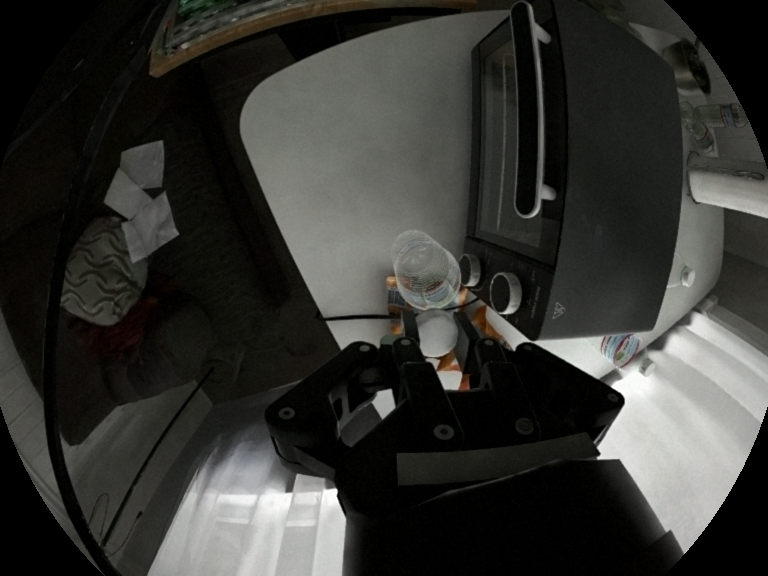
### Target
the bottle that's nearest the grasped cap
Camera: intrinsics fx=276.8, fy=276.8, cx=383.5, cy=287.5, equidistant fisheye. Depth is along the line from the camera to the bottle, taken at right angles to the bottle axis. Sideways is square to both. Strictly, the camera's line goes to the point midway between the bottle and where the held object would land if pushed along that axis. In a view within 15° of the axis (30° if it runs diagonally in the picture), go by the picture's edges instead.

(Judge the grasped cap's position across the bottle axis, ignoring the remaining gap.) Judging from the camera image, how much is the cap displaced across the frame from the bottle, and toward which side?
14 mm toward the left

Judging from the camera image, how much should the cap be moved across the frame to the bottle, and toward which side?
14 mm toward the right

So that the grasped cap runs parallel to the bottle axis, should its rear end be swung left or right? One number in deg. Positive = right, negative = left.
+1

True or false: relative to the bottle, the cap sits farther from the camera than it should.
False
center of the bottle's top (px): (436, 290)
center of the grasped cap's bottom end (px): (433, 328)
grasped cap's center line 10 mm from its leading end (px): (435, 337)
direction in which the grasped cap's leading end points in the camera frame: [0.00, -0.34, 0.94]
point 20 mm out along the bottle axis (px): (441, 299)
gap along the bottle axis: 69 mm
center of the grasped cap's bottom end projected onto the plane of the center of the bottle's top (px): (417, 290)
